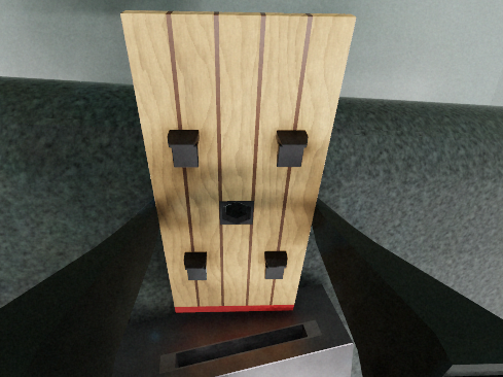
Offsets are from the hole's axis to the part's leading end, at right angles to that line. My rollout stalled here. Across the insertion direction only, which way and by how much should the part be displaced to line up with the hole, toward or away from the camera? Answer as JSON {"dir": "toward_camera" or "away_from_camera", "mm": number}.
{"dir": "toward_camera", "mm": 19.7}
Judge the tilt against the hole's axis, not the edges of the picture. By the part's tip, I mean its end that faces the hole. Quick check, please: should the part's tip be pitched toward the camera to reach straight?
Yes
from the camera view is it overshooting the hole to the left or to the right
to the left
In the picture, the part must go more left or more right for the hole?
More right
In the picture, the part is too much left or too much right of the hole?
Too much left
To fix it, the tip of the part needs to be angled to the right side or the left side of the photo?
It needs to be angled to the right side.
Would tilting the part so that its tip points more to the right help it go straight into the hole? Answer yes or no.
yes
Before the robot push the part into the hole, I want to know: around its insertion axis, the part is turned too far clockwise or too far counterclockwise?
Too far clockwise
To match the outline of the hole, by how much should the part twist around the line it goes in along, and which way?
Anticlockwise, 9°.
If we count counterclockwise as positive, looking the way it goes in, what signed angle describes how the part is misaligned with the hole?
-9°
